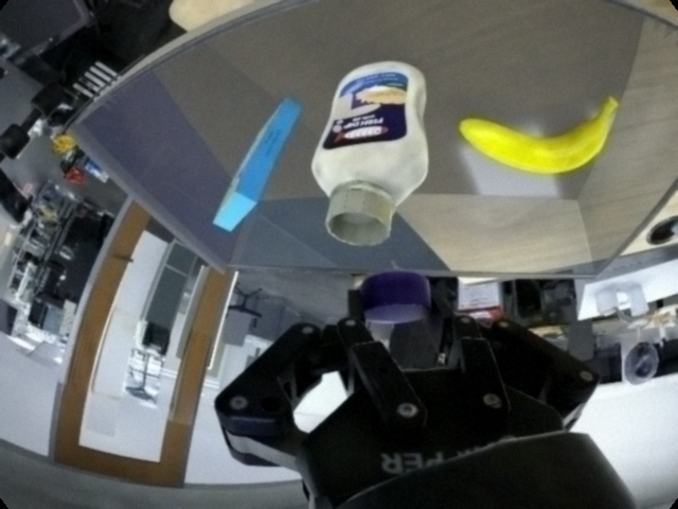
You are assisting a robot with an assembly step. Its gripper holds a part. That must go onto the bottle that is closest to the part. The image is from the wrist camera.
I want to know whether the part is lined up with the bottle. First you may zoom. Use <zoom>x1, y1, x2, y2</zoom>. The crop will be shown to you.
<zoom>290, 110, 520, 340</zoom>
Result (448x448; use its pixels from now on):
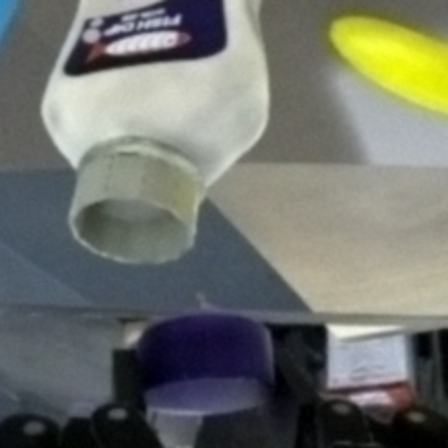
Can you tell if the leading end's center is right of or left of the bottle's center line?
right
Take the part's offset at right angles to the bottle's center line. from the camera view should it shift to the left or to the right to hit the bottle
to the left
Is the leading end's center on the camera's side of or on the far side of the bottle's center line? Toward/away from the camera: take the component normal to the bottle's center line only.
far side
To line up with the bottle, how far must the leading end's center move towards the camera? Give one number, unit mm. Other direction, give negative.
19.9
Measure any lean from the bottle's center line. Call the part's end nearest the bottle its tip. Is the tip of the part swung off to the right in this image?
No.
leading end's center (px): (202,341)
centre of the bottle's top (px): (131,233)
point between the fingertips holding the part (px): (198,376)
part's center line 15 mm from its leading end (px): (205,390)
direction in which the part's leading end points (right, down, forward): [0.01, -0.89, 0.46]
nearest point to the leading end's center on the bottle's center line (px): (119,302)
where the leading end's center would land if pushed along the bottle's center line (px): (208,276)
